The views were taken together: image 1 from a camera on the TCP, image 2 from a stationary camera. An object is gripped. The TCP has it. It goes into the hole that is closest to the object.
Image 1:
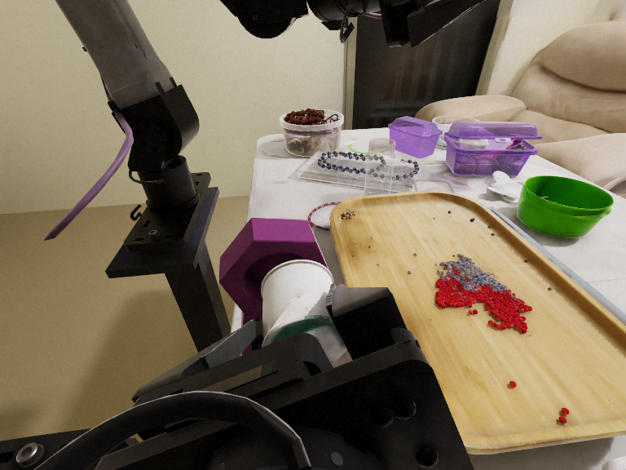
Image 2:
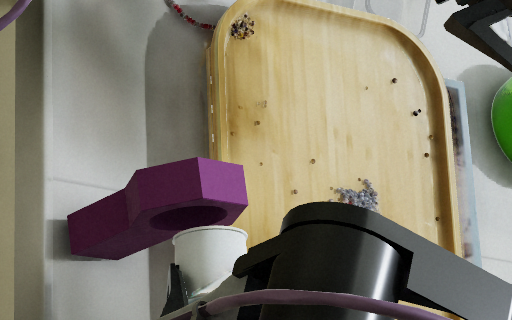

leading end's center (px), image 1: x=297, y=287
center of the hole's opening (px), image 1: x=279, y=281
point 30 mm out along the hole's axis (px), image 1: x=285, y=314
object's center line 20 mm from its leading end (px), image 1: x=301, y=310
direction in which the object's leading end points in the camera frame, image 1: [-0.15, -0.58, 0.80]
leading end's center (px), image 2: x=209, y=236
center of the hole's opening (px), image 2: x=187, y=218
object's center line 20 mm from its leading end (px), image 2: x=211, y=266
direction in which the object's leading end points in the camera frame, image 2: [-0.06, -0.94, 0.33]
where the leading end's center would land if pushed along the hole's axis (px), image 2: x=207, y=216
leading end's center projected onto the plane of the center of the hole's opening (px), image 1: x=294, y=273
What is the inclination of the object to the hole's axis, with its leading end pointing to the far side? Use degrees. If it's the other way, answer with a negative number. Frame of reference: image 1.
-1
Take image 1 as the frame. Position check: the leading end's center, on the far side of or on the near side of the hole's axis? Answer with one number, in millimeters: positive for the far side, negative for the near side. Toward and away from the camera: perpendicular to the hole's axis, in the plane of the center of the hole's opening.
-4.7
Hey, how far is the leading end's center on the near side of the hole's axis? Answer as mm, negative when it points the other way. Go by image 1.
4.7
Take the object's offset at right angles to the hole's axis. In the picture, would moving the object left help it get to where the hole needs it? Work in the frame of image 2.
Yes
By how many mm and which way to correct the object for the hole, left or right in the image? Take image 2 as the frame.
12.4 mm left
